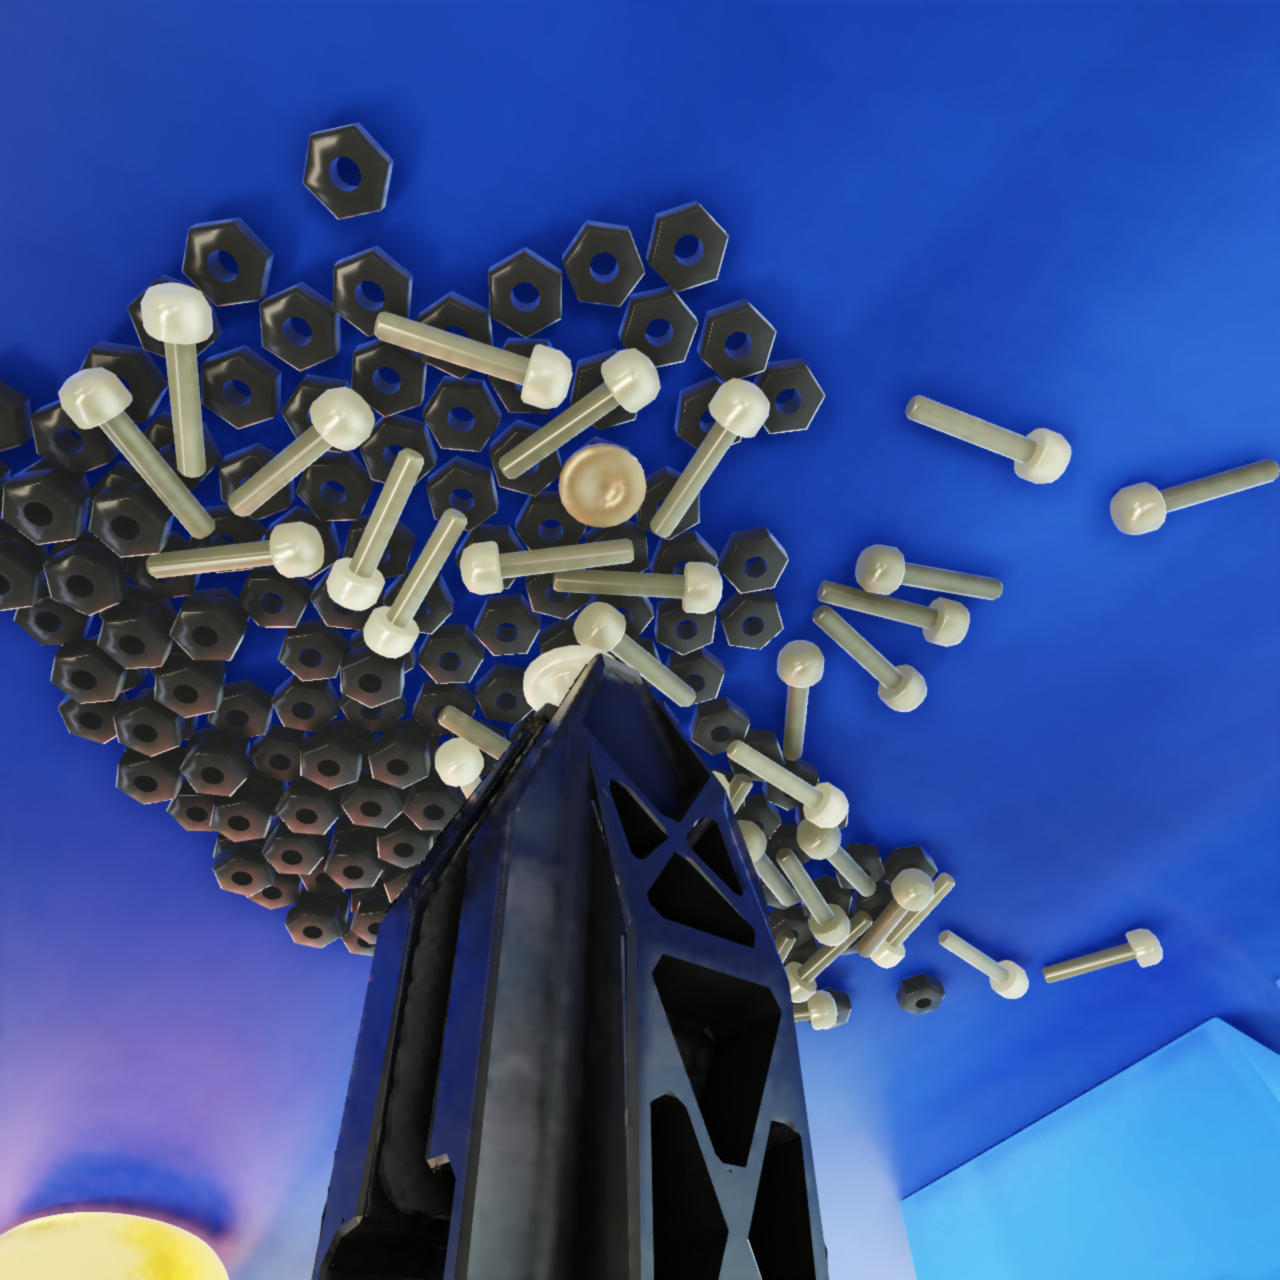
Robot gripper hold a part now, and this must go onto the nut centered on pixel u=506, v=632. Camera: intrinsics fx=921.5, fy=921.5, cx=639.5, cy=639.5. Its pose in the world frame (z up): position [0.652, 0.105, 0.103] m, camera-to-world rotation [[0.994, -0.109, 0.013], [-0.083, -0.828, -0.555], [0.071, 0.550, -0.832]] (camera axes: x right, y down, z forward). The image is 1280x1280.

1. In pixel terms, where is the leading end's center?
[572, 678]
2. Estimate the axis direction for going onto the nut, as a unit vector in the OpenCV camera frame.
[-0.07, -0.55, 0.83]
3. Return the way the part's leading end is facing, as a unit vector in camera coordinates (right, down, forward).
[-0.14, -0.73, 0.67]
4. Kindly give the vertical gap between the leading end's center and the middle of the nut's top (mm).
10.3
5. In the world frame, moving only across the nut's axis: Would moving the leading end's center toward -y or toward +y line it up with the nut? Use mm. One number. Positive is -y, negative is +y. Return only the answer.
-0.8
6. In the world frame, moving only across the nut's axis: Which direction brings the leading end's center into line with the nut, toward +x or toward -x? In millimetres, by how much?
8.1 mm -x
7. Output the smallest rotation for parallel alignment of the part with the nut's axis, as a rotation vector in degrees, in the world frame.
[-14, -3, 0]
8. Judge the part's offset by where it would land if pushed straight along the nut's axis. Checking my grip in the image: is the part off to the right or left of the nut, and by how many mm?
Right, 8.2 mm
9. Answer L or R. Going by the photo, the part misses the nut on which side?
R
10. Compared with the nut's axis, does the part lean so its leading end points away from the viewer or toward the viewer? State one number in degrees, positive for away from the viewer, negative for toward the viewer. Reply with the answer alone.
-14
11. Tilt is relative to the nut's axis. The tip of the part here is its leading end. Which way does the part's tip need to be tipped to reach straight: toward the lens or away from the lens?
Away from the lens, by 14°.
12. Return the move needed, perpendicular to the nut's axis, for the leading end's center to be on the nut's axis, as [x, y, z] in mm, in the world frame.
[-8.1, 0.8, 0.0]
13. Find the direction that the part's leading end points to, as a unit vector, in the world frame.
[-0.05, 0.25, -0.97]
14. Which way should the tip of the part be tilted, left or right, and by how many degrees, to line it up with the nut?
Right, 5 degrees
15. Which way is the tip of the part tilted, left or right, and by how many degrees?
Left, 5 degrees
